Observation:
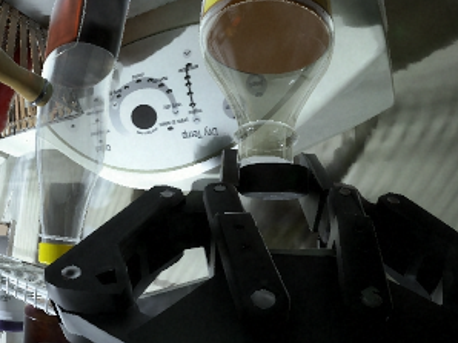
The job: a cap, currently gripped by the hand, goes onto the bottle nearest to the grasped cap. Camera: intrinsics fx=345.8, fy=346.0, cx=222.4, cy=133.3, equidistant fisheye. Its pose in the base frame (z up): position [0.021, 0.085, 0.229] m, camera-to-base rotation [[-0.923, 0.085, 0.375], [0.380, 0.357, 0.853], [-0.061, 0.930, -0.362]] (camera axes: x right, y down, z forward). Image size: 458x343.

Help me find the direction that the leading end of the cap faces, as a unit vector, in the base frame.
[-0.02, -0.07, -1.00]
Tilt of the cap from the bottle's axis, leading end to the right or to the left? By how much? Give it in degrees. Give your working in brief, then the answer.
Leading end at [274, 169]
10 mm back along its center line: [273, 192]
If it were straight, that would be at [273, 191]
The difference has a component of 0.1 px to the right
At about 2.31 px/mm, that's 0.1 / 2.31 = 0.0 mm
Its back end leans asin(0.0 / 10) = 0° that way
Answer: 0 degrees
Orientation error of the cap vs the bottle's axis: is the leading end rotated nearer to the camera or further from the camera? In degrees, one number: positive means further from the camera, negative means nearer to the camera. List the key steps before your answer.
If it were straight, the cap would be seen about 74° from end-on
It's seen about 79° from end-on
Its back end leans 79 - 74 = 5° further from the camera, so its leading end points nearer to the camera
Answer: -5
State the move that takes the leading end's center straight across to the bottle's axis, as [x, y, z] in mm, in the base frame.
[3.2, -3.4, 0.0]
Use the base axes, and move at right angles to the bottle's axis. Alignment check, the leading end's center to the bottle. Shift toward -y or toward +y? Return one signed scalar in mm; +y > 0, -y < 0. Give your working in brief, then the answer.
Move to the right ≈ -4.0 mm, along [-0.96, 0.26, 0.00]
Move further from the camera ≈ -2.4 mm, along [0.26, 0.96, 0.00]
y: -4.0 × 0.26 + -2.4 × 0.96 = -3.3 mm
Answer: -3.3
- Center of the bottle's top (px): [265, 164]
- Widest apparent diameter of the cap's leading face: 68 px
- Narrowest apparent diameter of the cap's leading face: 14 px
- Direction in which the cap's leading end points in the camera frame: [0.05, -0.95, 0.29]
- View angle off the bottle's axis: 74 degrees
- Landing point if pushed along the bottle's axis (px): [274, 166]
